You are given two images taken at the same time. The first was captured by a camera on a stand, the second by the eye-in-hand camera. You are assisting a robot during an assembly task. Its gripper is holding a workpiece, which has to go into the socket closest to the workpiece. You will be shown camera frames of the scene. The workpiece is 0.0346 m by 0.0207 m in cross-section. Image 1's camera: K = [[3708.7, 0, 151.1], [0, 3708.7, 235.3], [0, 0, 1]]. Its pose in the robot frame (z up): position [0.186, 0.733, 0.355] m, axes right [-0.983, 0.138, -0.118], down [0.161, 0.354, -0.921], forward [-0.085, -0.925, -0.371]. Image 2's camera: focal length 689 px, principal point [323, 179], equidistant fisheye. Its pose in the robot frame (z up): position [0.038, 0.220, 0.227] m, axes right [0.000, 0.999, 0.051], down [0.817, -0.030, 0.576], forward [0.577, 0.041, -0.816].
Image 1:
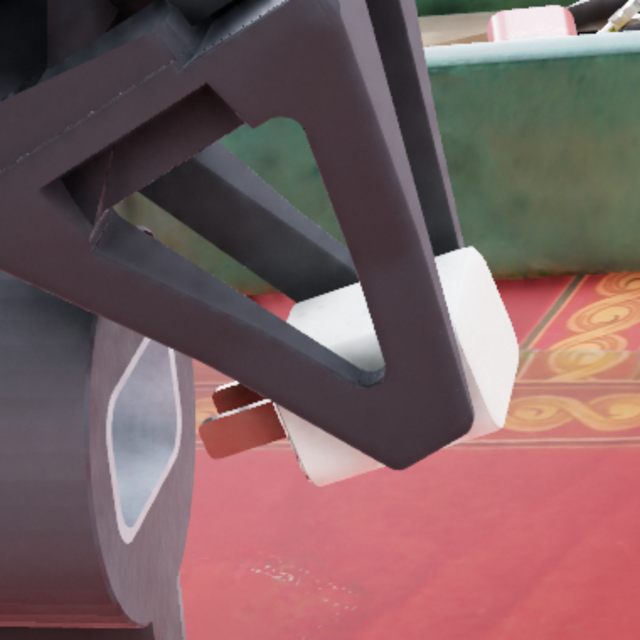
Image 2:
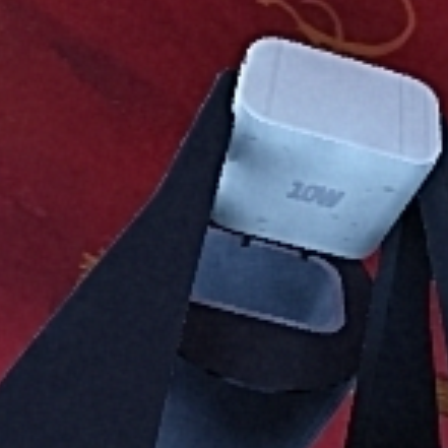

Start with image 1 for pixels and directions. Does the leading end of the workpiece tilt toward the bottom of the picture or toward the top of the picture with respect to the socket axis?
down
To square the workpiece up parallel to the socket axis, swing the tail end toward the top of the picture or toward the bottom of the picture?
down
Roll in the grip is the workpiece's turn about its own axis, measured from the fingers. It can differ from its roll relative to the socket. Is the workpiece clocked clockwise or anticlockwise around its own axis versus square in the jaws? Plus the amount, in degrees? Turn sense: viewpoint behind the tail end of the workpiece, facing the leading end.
1° clockwise
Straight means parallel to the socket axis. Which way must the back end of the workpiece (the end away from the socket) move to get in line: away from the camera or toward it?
Away from the camera
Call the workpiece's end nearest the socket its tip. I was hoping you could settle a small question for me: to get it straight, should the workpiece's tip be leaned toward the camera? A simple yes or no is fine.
Yes
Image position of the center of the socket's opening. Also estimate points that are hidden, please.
[145, 426]
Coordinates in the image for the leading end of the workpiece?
[211, 425]
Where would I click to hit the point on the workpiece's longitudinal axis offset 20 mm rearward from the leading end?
[330, 386]
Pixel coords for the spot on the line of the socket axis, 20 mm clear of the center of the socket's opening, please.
[270, 426]
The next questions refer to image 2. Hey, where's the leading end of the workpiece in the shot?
[274, 243]
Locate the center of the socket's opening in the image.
[258, 277]
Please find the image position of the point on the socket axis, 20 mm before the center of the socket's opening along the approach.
[289, 210]
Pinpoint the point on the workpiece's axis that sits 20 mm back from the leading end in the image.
[300, 189]
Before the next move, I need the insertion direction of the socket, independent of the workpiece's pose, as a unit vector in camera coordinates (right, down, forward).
[-0.37, 0.77, 0.52]
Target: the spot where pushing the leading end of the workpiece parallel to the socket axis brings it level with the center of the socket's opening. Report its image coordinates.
[259, 277]
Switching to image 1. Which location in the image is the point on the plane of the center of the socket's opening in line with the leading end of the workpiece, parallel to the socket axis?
[145, 425]
